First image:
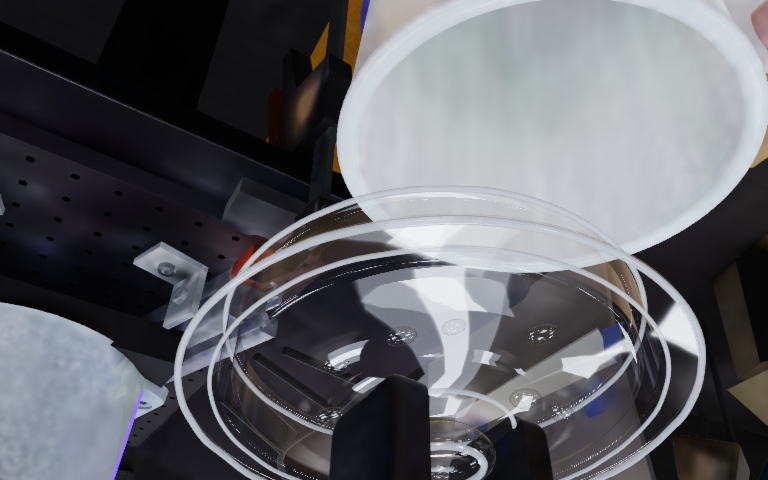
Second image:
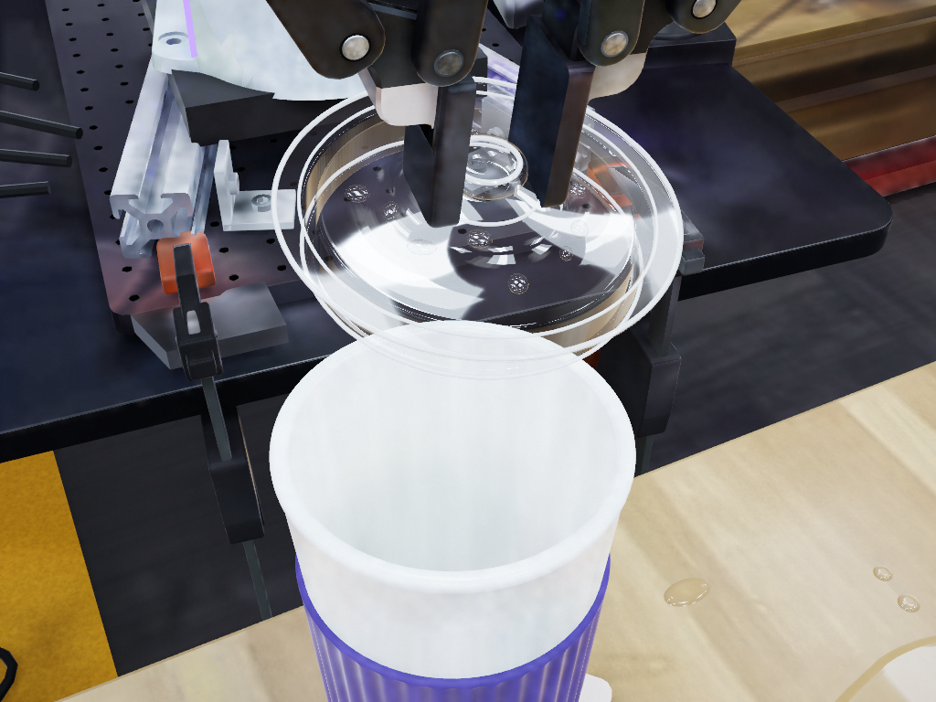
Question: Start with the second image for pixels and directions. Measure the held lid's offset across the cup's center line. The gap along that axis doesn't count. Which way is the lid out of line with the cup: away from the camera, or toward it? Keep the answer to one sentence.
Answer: It is out of line away from the camera.
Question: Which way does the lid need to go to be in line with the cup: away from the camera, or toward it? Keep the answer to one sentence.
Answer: It needs to go toward the camera.
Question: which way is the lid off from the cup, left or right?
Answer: right
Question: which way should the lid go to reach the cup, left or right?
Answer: left
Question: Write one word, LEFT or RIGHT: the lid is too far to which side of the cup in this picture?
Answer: RIGHT
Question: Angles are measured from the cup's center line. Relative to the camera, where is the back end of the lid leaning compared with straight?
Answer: Toward the camera
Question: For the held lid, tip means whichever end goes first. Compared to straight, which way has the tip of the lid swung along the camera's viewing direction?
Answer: Away from the camera
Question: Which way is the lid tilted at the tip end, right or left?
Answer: Left
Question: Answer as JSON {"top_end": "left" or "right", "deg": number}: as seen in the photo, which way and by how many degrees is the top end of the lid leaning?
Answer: {"top_end": "right", "deg": 5.5}
